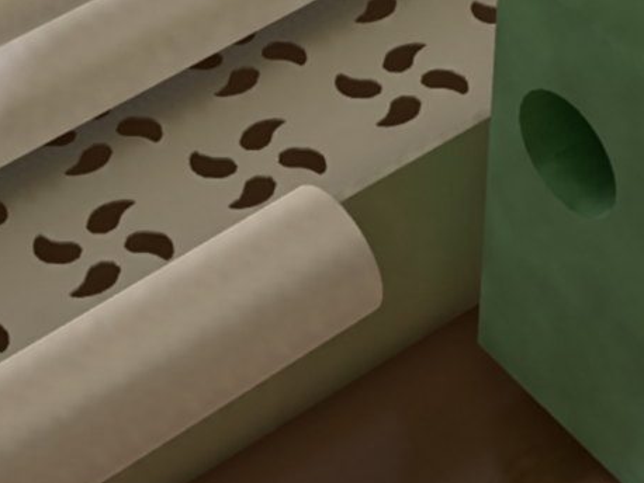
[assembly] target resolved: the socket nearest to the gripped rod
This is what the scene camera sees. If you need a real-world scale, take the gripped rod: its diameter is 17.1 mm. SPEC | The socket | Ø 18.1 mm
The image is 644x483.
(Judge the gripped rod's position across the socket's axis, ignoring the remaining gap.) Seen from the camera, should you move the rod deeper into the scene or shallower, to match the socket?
Shallower

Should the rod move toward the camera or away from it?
toward

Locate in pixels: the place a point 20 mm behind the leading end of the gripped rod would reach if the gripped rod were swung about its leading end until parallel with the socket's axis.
(199, 330)

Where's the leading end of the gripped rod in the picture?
(337, 248)

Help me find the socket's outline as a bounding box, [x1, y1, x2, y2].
[519, 88, 616, 219]

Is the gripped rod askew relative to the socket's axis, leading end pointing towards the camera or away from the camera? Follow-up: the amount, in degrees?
0°

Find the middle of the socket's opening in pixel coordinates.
(566, 154)

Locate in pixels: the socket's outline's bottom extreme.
(604, 217)

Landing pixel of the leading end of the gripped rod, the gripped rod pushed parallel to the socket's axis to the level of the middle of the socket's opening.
(538, 129)
